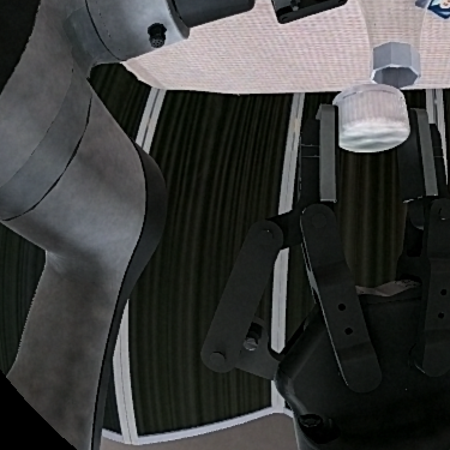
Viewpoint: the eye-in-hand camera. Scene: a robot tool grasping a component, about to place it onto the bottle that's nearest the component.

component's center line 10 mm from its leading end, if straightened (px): [367, 125]
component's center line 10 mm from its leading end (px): [370, 124]
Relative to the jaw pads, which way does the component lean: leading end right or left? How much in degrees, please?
0 degrees
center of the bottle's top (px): [395, 77]
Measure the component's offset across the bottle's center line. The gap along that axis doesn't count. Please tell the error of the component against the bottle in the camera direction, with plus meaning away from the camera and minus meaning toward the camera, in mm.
-15.0 mm
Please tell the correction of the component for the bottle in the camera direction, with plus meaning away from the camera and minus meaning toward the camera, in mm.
+15.0 mm
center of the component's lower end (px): [368, 103]
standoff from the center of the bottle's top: 21.8 mm
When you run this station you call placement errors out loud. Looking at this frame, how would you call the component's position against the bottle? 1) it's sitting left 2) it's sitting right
1
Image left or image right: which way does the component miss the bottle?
Image left
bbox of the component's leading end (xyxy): [332, 83, 404, 120]
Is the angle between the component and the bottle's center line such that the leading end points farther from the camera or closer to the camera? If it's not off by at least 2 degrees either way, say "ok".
farther
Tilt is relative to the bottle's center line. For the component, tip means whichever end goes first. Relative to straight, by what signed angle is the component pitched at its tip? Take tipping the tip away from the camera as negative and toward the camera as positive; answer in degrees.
-4°
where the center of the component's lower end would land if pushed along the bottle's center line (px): [370, 61]
